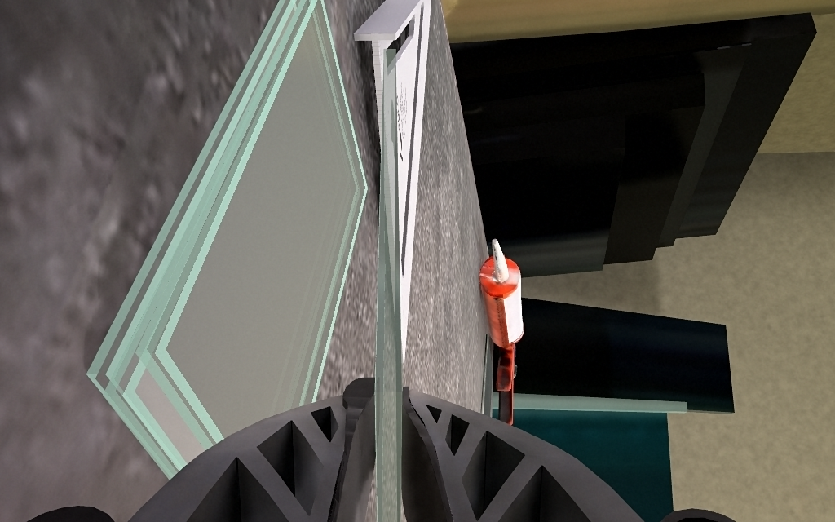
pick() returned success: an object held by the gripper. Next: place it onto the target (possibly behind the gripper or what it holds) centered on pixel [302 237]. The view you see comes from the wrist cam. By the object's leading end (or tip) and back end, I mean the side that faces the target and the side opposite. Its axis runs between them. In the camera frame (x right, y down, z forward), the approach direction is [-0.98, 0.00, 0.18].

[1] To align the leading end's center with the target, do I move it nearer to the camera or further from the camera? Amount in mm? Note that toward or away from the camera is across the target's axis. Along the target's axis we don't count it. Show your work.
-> Leading end at (382, 304), target at (302, 237)
Gap along the axis ≈ 29.2 mm
Pushed straight on, it lands at (280, 303)
Its miss has a component of 22.0 px nearer to the camera
Scale that way ≈ 1.21 px/mm
Offset = 22.0 / 1.21 = 18.2 mm
So: 18.2 mm further

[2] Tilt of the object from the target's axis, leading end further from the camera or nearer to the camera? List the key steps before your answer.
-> Leading end at (382, 304)
10 mm back along its center line: (419, 303)
If it were straight, that would be at (418, 304)
The difference has a component of 1.4 px further from the camera
At about 0.67 px/mm, that's 1.4 / 0.67 = 2.1 mm
Its back end leans asin(2.1 / 10) = 12° that way, so its leading end points nearer to the camera
So: nearer

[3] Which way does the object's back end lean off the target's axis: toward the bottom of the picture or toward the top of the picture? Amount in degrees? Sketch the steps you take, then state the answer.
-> Leading end at (382, 304)
10 mm back along its center line: (419, 303)
If it were straight, that would be at (418, 304)
The difference has a component of 0.1 px toward the bottom of the picture
At about 3.7 px/mm, that's 0.1 / 3.7 = 0.0 mm
Its back end leans asin(0.0 / 10) = 0° that way
So: 0 degrees

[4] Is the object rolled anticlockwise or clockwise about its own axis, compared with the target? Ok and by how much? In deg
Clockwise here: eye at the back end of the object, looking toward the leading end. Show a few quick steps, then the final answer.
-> Across its leading end, its midline runs from (380, 155) to (383, 417)
Matched to the target, that would run from (380, 178) to (383, 392)
So it's rolled about 13° clockwise
So: 13 degrees clockwise

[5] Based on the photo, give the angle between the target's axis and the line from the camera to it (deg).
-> 70

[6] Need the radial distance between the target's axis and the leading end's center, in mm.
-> 26.2
